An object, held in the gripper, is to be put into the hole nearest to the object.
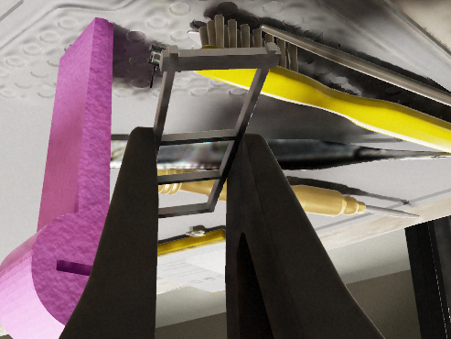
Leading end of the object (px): x=174, y=215
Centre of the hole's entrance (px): x=88, y=270
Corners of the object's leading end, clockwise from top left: x=135, y=214, x=211, y=208, x=213, y=215, x=136, y=222
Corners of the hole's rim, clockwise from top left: x=57, y=259, x=120, y=270, x=119, y=281, x=56, y=270
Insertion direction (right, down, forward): [-0.52, 0.39, 0.76]
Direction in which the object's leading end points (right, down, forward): [-0.14, 0.62, 0.77]
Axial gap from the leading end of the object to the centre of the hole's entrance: 34.1 mm
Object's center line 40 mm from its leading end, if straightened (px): x=327, y=127
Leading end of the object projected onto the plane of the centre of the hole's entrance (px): x=92, y=262
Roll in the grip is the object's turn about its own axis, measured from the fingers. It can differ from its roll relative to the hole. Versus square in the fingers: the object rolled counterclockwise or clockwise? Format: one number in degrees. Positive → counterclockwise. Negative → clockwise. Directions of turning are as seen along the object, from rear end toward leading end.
9
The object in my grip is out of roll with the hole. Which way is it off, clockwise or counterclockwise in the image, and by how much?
Counterclockwise, by 7°.
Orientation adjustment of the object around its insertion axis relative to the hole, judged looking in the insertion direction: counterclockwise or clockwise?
clockwise
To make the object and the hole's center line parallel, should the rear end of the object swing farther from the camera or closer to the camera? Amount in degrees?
Farther, 12°
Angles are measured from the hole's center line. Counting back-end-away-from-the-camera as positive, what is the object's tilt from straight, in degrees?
-12 degrees
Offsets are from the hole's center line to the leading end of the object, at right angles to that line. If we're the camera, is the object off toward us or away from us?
away from us
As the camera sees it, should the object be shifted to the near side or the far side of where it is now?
the near side
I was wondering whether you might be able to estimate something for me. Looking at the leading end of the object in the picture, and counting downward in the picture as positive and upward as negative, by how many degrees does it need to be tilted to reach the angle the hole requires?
-23°
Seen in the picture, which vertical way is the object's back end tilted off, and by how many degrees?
Up, 23°
